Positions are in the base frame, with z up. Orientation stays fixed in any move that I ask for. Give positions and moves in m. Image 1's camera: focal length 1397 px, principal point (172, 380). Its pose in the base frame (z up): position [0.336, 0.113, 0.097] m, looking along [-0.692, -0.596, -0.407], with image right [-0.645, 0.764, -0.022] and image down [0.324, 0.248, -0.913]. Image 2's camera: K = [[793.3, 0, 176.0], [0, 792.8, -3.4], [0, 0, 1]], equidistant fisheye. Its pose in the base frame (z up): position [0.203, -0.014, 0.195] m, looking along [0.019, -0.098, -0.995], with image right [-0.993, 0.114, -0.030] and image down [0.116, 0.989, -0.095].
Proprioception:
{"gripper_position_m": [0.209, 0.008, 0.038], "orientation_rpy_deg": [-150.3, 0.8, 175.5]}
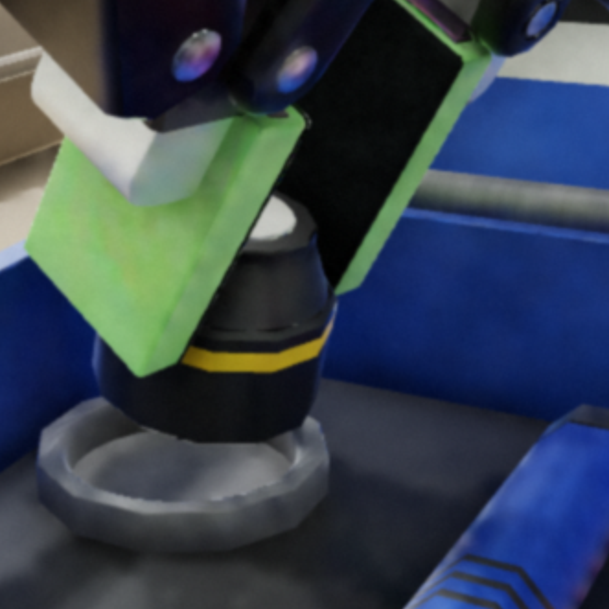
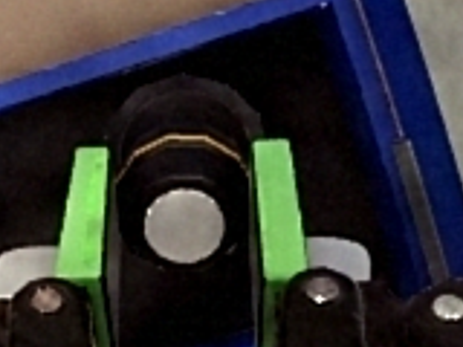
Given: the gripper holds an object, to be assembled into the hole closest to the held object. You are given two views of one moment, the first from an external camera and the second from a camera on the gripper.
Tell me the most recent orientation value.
[-150.3, 0.8, 175.5]
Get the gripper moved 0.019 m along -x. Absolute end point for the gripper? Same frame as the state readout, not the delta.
[0.190, 0.008, 0.038]
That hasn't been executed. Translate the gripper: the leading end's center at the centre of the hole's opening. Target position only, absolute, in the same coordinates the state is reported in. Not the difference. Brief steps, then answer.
Now at [0.209, 0.008, 0.038]
Move by [0.000, -0.004, -0.010]
x: 0.209 + 0.000 = 0.209
y: 0.008 - 0.004 = 0.004
z: 0.038 - 0.010 = 0.028
Final answer: [0.209, 0.004, 0.028]
